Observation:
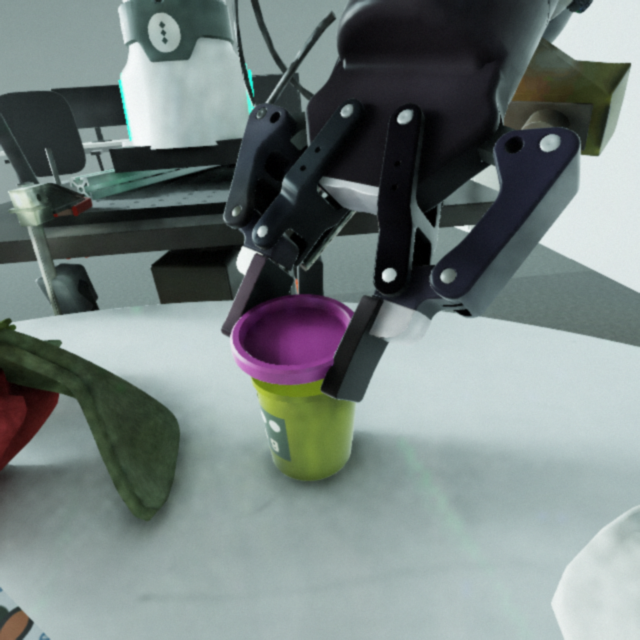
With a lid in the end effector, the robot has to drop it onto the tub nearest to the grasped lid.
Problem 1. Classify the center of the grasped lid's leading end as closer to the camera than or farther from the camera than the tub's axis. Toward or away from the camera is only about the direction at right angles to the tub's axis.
closer
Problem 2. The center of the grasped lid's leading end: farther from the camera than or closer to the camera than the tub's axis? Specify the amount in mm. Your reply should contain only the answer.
closer, 5 mm
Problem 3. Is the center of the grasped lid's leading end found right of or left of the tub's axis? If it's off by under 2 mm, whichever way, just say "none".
left
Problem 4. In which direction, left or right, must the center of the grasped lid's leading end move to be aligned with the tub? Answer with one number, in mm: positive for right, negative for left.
3
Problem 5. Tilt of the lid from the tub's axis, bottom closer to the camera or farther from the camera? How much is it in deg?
farther, 9°
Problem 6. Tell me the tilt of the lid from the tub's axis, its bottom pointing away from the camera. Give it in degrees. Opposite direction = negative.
9
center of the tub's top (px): (305, 363)
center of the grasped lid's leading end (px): (296, 340)
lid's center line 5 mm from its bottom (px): (295, 330)
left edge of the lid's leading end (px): (232, 347)
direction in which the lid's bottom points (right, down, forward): [0.06, 0.82, 0.58]
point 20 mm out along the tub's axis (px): (301, 320)
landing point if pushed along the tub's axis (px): (299, 370)
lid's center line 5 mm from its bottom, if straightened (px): (295, 329)
